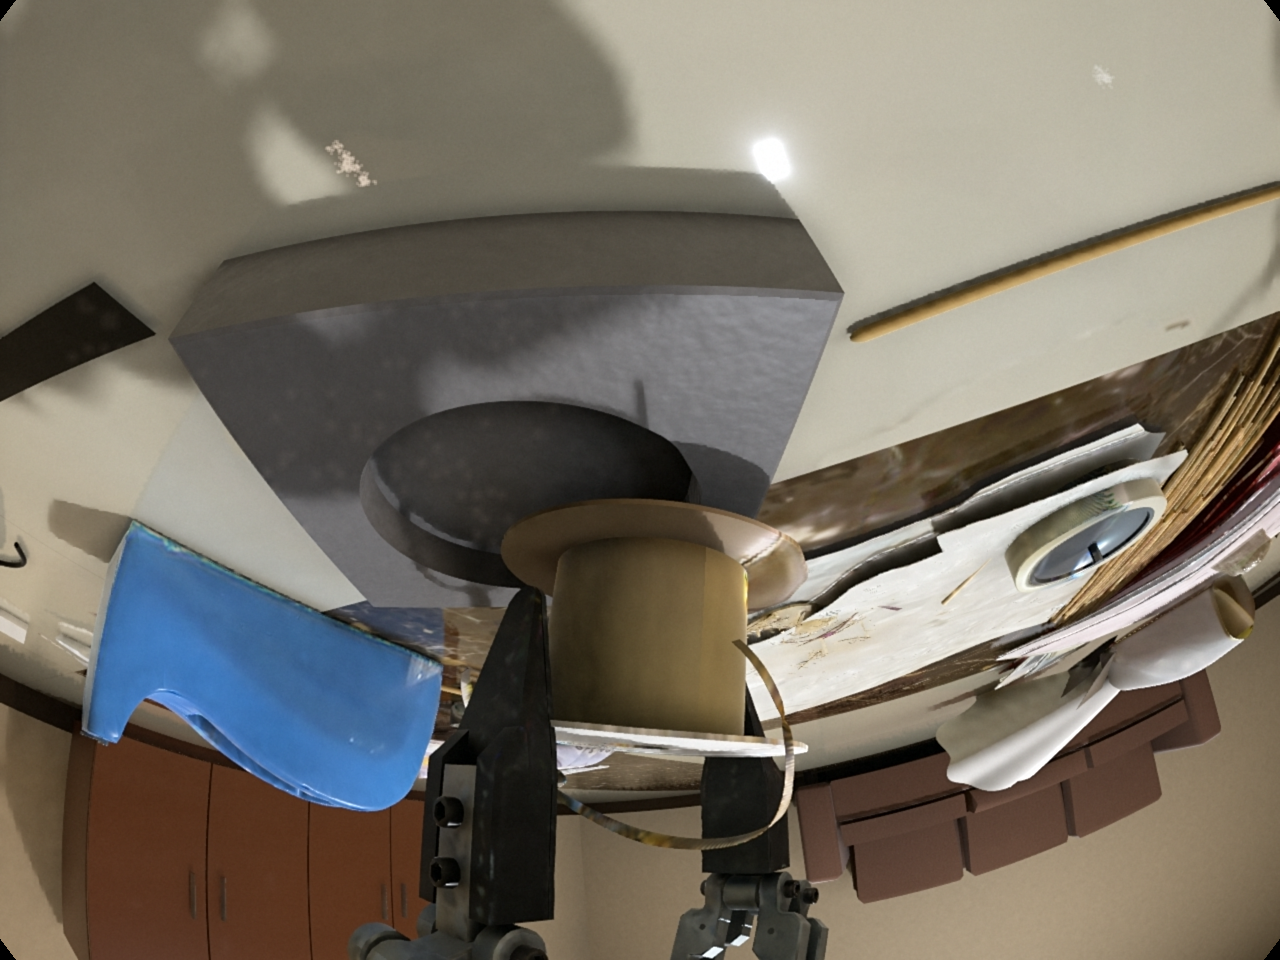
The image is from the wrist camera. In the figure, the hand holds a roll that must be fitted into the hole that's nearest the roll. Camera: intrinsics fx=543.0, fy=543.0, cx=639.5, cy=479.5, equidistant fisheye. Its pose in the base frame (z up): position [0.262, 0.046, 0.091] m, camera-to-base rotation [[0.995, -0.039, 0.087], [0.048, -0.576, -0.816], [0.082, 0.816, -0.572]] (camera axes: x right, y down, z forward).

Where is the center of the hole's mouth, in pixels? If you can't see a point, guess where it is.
[531, 519]
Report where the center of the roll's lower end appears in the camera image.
[654, 573]
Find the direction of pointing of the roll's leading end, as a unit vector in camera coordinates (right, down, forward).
[0.09, -0.85, 0.51]
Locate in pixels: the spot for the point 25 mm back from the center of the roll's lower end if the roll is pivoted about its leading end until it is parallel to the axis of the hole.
[664, 670]
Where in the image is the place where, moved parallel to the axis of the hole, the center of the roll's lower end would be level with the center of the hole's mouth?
[651, 544]
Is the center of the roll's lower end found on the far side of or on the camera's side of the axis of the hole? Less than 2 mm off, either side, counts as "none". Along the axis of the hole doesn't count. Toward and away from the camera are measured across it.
far side
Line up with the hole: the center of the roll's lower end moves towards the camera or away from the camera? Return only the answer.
towards
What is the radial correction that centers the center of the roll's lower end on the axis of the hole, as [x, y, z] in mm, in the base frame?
[-29.0, 14.5, 0.0]
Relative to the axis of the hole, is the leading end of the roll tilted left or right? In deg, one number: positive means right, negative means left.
9.5
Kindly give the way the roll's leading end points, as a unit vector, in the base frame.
[0.17, 0.08, -0.98]
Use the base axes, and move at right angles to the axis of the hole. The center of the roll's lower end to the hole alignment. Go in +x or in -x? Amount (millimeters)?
29.0 mm -x
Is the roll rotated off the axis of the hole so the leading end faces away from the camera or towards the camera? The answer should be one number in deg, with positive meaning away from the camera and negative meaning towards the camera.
-4.6
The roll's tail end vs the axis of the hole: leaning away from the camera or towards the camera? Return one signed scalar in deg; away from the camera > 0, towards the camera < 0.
4.6
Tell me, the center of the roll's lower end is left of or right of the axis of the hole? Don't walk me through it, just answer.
right
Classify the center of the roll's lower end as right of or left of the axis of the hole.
right
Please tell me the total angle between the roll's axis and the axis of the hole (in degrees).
10.6
